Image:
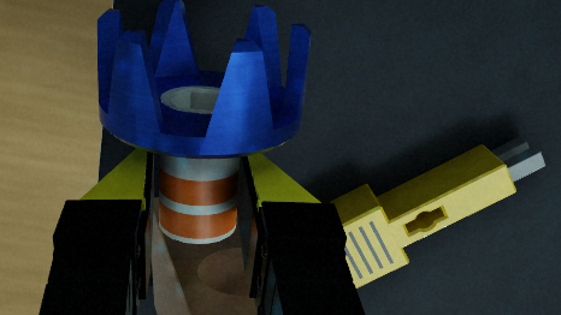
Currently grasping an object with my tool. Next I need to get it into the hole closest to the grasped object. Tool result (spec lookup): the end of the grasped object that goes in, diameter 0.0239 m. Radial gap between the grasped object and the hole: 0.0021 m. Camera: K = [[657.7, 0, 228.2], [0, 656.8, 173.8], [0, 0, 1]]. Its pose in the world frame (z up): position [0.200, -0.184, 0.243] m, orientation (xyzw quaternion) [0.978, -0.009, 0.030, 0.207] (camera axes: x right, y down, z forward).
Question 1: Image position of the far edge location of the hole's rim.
x=240, y=247
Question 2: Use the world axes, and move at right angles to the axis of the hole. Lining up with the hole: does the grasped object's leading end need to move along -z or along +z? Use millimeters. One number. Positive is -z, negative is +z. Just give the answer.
-2
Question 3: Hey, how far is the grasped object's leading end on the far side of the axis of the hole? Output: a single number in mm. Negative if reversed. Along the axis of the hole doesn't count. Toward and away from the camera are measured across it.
+2
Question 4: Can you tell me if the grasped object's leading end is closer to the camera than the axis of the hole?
no
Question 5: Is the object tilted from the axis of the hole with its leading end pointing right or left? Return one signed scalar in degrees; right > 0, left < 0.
-3
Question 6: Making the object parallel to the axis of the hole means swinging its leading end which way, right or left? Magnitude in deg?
right, 3°
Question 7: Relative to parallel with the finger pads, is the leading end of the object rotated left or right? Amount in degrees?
0°
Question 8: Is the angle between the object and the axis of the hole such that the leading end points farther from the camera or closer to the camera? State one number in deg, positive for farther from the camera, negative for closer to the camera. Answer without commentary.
+1
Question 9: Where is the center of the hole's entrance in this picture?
x=241, y=270
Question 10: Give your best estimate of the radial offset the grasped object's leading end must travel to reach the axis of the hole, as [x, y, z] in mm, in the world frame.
[13.7, 0.0, 2.2]
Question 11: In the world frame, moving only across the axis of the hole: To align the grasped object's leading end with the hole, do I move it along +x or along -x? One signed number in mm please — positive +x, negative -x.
+14
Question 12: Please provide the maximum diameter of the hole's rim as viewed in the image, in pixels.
88 px
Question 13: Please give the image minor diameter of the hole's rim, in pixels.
47 px
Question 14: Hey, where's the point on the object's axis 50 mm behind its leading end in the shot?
x=202, y=69
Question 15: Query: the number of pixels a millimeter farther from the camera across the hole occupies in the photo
1.7
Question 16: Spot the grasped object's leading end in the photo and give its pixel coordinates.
x=197, y=224
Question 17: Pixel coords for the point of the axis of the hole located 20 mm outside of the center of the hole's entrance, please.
x=241, y=214
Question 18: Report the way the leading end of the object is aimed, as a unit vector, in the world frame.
[-0.05, -1.00, -0.03]
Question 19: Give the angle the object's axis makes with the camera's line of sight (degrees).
60°
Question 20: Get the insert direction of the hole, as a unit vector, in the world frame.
[0.00, -1.00, 0.00]
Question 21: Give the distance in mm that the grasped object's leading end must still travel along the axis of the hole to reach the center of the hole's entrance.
16 mm
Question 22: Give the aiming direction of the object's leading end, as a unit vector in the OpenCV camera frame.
[-0.05, 0.90, 0.43]
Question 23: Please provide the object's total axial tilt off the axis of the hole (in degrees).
3°
